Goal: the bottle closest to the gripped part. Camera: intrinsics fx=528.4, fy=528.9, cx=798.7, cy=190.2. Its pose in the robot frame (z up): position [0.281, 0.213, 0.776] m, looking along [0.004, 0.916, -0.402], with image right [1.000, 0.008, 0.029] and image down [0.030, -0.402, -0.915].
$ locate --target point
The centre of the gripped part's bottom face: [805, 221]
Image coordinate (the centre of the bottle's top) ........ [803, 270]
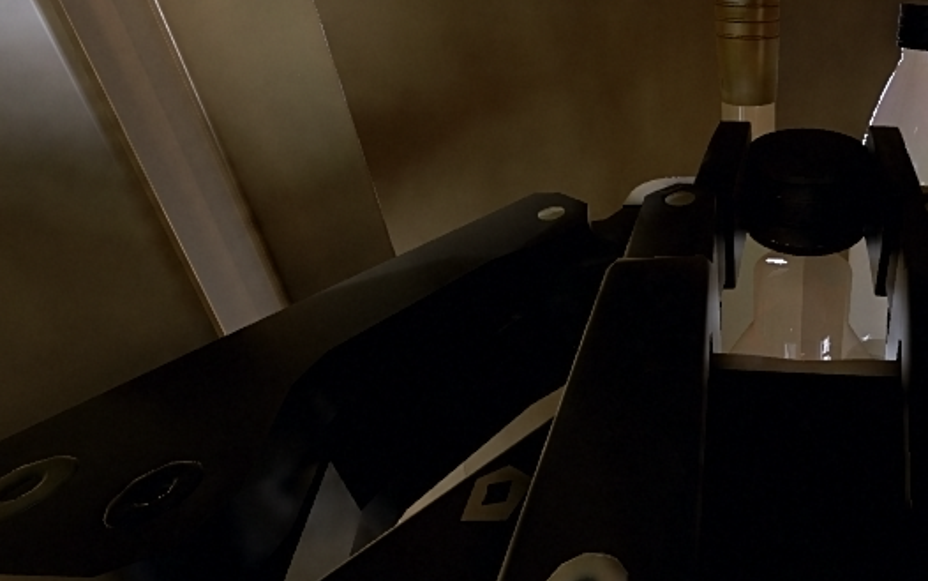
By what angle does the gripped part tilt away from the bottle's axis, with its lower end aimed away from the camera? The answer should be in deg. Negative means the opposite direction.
4

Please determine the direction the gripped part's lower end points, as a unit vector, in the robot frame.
[0.00, 0.07, -1.00]

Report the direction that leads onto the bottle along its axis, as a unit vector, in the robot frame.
[0.00, 0.00, -1.00]

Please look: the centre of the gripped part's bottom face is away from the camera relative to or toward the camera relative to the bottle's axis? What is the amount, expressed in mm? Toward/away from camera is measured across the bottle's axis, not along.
0 mm

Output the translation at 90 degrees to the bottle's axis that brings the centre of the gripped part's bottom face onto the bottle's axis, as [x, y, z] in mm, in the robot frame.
[-0.2, 0.0, 0.0]

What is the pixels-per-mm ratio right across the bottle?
3.9

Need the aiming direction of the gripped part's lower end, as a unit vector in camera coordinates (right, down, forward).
[-0.03, 0.88, 0.47]

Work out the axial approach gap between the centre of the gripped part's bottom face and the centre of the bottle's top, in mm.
14 mm

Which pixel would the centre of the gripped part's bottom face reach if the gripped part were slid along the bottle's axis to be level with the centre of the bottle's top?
[803, 270]
